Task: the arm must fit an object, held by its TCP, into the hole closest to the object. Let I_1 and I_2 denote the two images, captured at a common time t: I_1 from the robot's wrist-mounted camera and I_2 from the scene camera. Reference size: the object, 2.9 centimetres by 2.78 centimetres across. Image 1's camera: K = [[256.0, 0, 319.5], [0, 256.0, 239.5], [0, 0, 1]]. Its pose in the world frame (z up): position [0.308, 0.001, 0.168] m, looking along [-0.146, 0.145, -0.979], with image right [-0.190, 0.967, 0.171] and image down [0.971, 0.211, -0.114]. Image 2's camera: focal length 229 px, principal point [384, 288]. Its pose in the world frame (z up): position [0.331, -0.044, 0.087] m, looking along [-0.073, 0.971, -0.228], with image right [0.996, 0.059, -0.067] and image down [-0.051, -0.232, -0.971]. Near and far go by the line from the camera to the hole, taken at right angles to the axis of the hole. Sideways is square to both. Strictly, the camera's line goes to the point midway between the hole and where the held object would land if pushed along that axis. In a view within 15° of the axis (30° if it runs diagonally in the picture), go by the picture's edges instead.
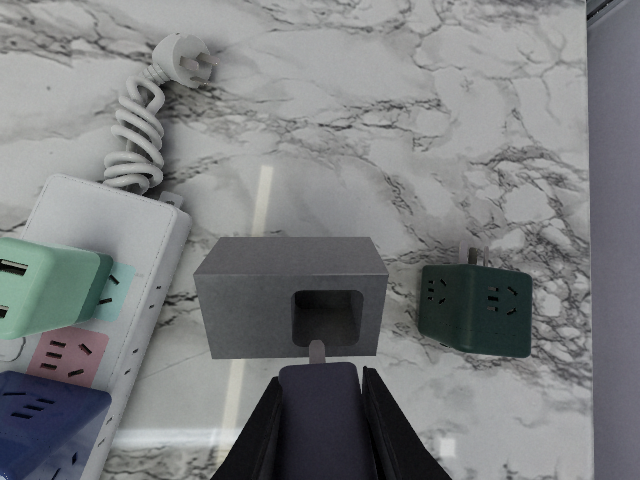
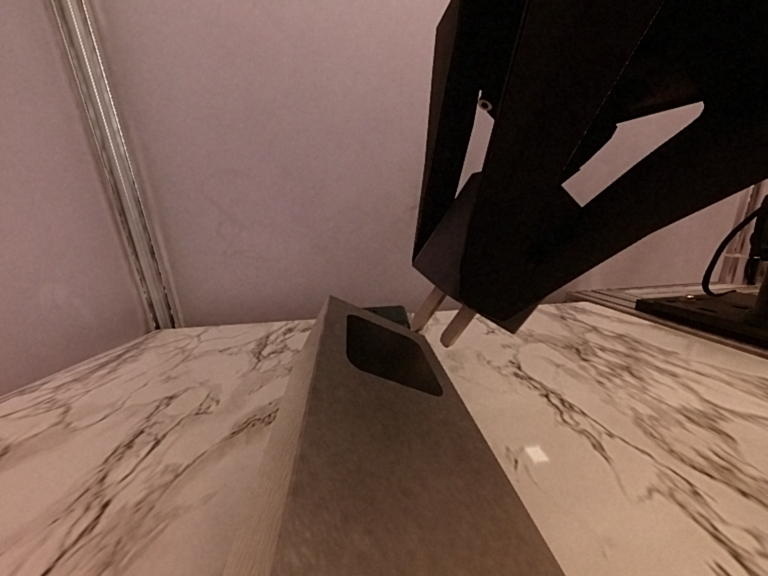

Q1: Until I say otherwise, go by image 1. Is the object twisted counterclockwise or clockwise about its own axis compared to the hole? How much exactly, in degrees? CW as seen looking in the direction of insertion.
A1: Counterclockwise, 3°
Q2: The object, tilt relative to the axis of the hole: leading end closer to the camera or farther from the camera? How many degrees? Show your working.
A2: If it were straight, the object would be seen about 49° from end-on
It's seen about 52° from end-on
Its back end leans 52 - 49 = 3° farther from the camera, so its leading end points closer to the camera
So: Closer, 3°
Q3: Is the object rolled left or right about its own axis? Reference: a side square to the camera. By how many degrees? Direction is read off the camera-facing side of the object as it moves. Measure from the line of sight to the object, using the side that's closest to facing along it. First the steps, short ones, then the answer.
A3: Across its leading end, its midline runs from [310, 351] to [323, 350]
Square to the camera, that would run from [310, 351] to [323, 350]
So it's rolled about 0°
So: 0°
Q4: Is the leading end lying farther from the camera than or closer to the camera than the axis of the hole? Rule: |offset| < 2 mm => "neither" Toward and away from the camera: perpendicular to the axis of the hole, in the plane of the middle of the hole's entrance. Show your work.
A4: Image 1: leading end at [316, 350], hole at [326, 320]
Image 2: leading end at [428, 337], hole at [390, 350]
Let g be the gap along the axis, d the offset away from image 1's camera, and s the offset to the right in image 1
s ≈ -5.2 mm
In image 1 it looks 12.3 mm out along the axis: 0.68 g + 0.73 d + 0.02 s = 12.3
In image 2 it looks 8.0 mm across the axis (right is positive): 0.86 d - 0.52 s = 8.0
Solving: g = 11.6 mm, d = 6.2 mm
So: Farther
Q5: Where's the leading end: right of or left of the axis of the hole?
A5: Left
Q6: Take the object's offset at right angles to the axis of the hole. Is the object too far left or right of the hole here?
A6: left
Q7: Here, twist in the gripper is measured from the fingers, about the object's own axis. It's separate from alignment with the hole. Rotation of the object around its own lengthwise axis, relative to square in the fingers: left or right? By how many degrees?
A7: Left, 1°
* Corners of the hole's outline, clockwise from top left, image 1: [290, 290], [364, 289], [358, 345], [292, 347]
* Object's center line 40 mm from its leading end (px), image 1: [322, 468]
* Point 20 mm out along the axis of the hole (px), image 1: [330, 356]
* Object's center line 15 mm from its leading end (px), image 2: [456, 299]
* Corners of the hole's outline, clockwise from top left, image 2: [346, 311], [417, 341], [448, 400], [346, 365]
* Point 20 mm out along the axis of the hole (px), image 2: [420, 301]
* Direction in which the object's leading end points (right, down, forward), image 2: [-0.53, 0.82, 0.20]
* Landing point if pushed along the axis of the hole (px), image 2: [410, 365]
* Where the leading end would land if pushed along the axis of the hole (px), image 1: [316, 330]
